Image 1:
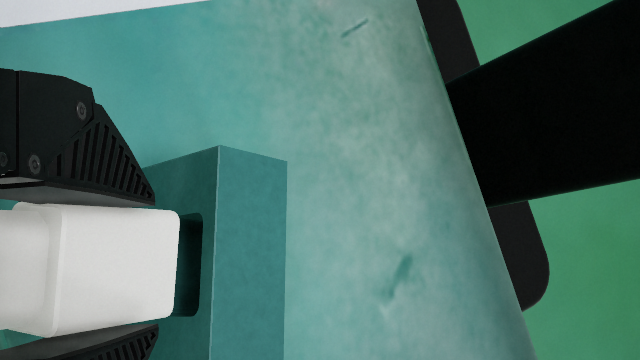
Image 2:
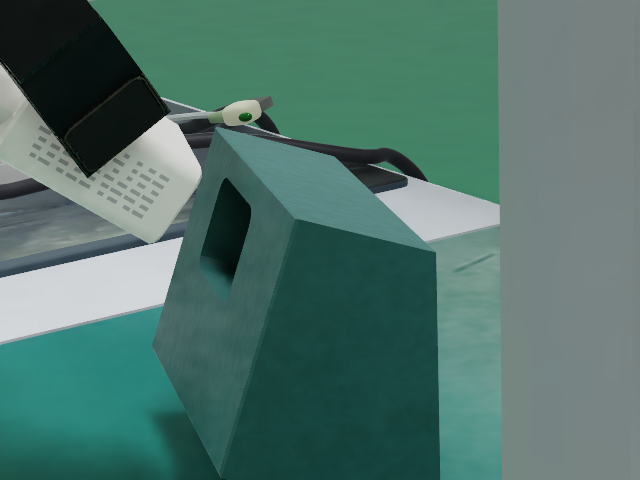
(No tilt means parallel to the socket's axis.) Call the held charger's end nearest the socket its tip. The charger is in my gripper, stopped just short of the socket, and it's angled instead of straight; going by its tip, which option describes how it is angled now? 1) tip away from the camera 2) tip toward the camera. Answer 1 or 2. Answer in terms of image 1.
1
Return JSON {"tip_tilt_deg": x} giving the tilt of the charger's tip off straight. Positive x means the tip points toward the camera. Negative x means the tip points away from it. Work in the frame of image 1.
{"tip_tilt_deg": -17.4}
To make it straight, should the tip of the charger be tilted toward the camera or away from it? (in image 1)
The tip should be tilted 17.4° toward the camera.
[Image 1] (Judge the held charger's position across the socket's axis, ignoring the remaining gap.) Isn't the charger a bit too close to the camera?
Yes
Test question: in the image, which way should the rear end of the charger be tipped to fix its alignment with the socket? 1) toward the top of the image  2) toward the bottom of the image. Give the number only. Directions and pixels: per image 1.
1
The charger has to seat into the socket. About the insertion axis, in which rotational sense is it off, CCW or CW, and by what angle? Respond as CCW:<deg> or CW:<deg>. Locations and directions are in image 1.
CW:7.9
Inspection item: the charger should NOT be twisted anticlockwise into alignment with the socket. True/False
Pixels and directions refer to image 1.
False
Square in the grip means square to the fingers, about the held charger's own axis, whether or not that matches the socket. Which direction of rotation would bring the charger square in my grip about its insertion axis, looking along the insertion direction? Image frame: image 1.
Counterclockwise
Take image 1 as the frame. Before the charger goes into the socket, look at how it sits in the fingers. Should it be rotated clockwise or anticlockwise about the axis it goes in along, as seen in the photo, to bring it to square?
It should be rotated anticlockwise.
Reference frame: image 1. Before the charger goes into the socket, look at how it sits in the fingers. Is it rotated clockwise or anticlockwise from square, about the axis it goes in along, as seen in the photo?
It's rotated clockwise from square.
